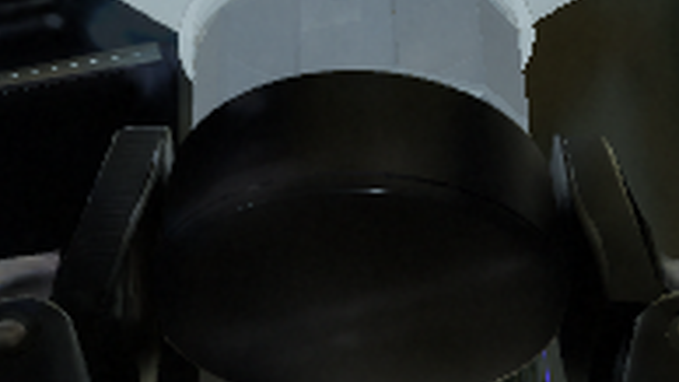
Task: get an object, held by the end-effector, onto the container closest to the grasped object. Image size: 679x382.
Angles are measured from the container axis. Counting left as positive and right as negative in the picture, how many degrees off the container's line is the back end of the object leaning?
3°
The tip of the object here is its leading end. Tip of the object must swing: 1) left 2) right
1
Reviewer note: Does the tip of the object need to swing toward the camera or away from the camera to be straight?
The tip needs to swing 13° toward the camera.
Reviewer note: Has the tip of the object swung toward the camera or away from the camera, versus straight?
The tip has swung 13° away from the camera.
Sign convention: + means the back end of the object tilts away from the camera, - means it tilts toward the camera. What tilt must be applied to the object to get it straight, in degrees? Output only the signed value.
+13
